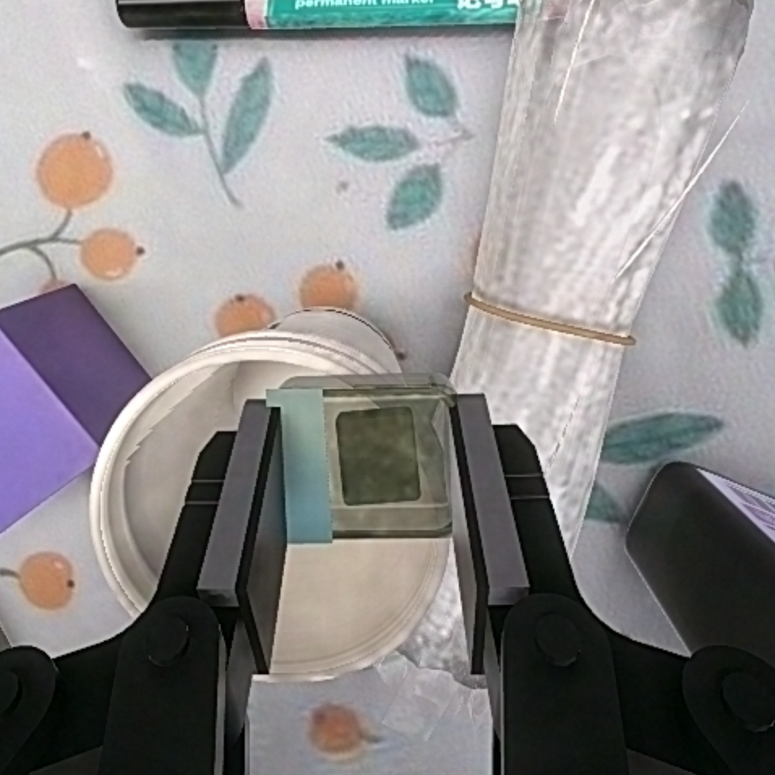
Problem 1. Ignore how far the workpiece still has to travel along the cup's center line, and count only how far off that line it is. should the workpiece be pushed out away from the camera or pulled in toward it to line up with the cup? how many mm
pushed out away from the camera, 25.1 mm
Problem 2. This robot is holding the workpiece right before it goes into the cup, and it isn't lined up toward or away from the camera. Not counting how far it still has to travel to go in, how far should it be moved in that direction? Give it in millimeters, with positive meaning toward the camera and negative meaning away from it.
-25.1 mm
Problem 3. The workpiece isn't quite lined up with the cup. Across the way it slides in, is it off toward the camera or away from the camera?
toward
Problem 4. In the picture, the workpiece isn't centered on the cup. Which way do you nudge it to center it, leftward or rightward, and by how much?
Leftward, 15.4 mm
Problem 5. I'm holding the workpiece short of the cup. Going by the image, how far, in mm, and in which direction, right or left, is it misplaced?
15.4 mm, right
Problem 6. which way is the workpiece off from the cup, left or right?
right
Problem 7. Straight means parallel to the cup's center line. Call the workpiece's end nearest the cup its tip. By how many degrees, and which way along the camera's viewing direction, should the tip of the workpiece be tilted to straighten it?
5° toward the camera
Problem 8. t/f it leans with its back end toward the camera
true
